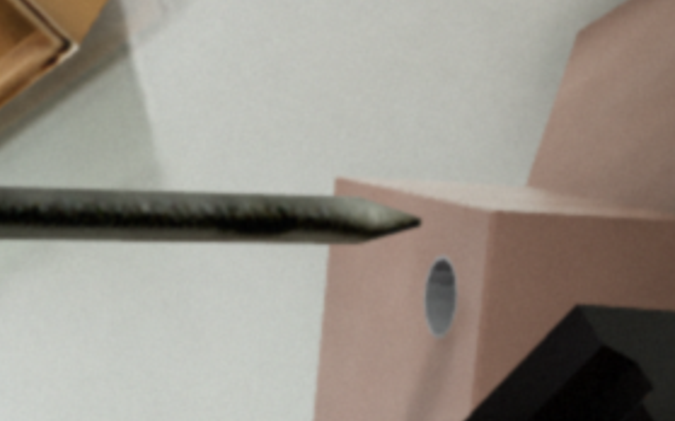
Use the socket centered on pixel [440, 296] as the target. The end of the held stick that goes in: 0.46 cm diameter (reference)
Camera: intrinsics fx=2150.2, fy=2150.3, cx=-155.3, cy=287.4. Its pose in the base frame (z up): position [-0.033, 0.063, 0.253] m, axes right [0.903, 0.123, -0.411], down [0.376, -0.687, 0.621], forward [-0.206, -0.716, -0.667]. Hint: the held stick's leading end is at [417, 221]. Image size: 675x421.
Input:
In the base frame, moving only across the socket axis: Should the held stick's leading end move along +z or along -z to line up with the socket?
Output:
-z
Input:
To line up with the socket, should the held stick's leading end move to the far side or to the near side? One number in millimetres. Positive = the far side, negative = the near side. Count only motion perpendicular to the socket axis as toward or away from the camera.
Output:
15.9
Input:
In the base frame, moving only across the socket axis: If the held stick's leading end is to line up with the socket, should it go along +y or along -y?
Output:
-y
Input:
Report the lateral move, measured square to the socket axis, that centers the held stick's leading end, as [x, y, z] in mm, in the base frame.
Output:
[-2.8, -16.4, -5.4]
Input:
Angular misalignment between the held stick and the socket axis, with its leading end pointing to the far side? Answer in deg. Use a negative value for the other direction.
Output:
26.4
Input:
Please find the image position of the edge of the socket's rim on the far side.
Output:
[425, 295]
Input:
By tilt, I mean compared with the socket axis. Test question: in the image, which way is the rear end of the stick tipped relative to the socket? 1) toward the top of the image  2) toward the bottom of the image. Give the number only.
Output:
2
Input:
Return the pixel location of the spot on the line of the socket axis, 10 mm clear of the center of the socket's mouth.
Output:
[348, 292]
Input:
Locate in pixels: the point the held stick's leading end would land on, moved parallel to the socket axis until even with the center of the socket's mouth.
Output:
[509, 227]
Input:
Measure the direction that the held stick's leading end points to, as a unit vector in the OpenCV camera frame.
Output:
[0.84, 0.00, 0.55]
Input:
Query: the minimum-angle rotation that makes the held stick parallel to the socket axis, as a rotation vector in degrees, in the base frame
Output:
[8, -20, 15]
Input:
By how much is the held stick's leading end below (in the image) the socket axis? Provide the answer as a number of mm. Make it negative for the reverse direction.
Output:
-7.4
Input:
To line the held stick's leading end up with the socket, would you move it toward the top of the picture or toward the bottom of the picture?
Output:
down
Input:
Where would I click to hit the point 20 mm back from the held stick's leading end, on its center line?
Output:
[268, 218]
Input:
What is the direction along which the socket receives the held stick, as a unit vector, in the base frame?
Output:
[0.89, 0.00, -0.46]
